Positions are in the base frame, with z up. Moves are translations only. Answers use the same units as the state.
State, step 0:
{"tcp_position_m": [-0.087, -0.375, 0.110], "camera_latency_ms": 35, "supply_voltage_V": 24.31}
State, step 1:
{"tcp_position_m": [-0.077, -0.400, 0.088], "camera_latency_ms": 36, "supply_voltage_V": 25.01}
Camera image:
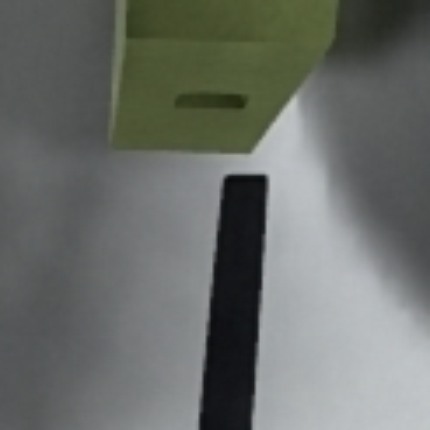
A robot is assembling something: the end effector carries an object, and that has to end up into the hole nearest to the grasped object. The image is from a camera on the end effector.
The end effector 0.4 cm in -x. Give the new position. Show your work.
Now at [-0.077, -0.400, 0.088]
Move by [-0.004, 0.000, 0.000]
x: -0.077 - 0.004 = -0.081
y: -0.400 + 0.000 = -0.400
z: 0.088 + 0.000 = 0.088
Answer: [-0.081, -0.400, 0.088]
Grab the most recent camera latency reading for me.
36 ms
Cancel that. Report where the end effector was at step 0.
[-0.087, -0.375, 0.110]
